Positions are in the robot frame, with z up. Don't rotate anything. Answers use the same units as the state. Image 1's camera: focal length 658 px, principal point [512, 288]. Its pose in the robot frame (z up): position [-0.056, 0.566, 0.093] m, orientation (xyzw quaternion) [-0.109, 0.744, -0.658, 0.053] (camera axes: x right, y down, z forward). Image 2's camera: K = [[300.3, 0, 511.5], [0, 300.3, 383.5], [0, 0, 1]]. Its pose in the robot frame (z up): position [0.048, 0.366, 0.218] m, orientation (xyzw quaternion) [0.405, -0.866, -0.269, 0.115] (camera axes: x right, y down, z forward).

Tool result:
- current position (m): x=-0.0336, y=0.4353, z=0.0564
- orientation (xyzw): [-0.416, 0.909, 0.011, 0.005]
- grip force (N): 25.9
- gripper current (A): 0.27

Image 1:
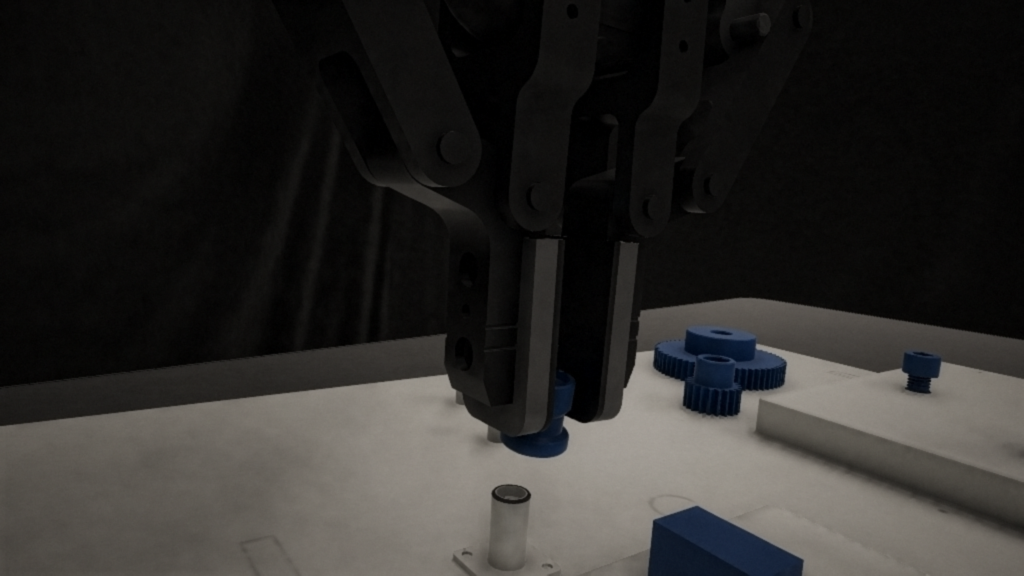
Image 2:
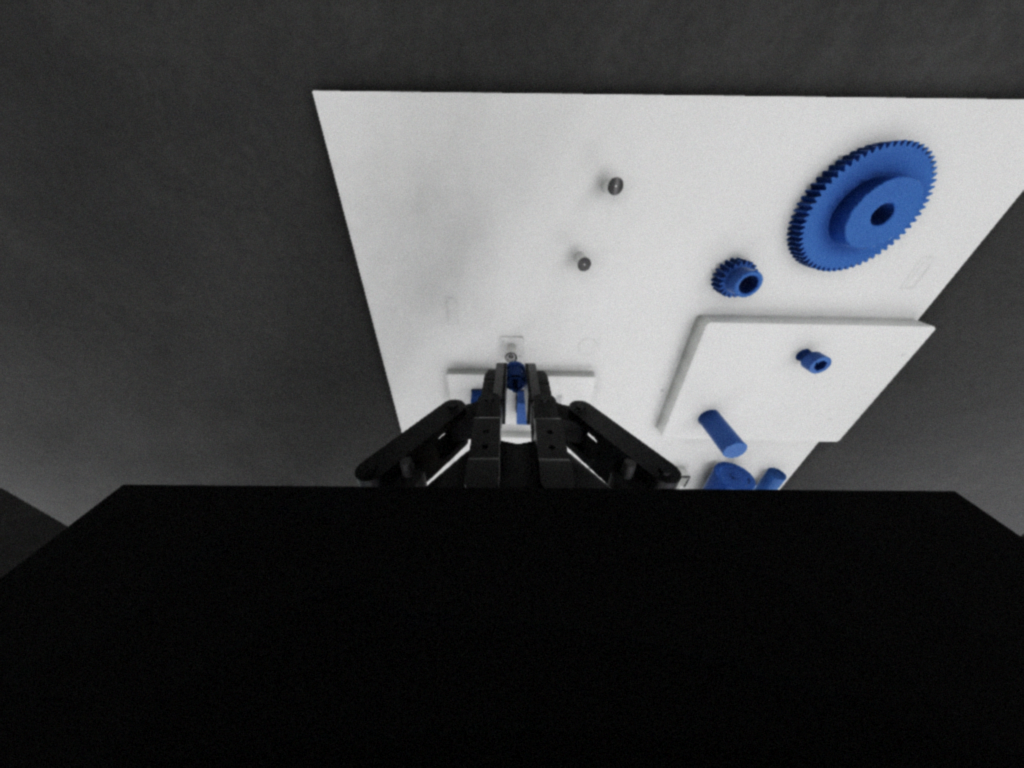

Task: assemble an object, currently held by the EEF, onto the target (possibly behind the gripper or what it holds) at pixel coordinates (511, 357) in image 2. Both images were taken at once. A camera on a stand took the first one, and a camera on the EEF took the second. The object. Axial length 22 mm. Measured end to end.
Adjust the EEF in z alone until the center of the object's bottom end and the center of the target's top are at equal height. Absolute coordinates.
x=-0.0336, y=0.4353, z=0.0451
